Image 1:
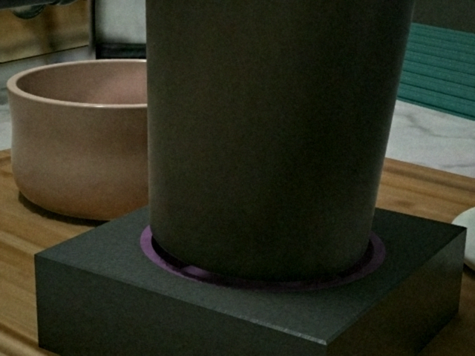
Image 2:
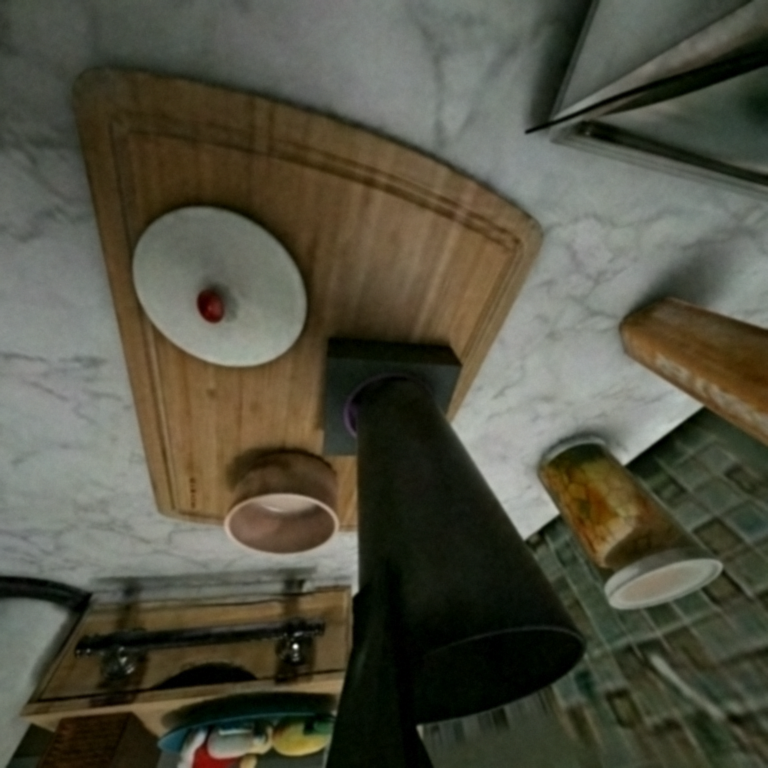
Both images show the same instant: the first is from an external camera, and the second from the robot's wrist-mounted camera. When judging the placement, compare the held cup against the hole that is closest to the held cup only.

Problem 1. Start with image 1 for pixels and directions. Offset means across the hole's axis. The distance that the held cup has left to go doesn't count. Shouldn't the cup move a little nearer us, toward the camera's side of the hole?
No
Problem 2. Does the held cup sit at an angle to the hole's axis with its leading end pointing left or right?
Left
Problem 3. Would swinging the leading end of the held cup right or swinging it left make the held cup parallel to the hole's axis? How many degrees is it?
3° right
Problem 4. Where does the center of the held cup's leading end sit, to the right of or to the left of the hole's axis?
Left
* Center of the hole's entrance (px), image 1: (261, 241)
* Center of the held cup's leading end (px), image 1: (257, 234)
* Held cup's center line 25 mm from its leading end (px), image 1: (263, 163)
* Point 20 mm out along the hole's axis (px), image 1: (263, 184)
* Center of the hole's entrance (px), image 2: (389, 413)
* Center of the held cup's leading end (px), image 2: (396, 415)
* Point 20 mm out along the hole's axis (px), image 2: (392, 429)
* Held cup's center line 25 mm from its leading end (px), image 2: (402, 434)
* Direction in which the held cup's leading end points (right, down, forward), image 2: [-0.14, -0.51, 0.85]
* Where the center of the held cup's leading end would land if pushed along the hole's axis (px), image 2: (395, 412)
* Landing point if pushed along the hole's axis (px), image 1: (257, 246)
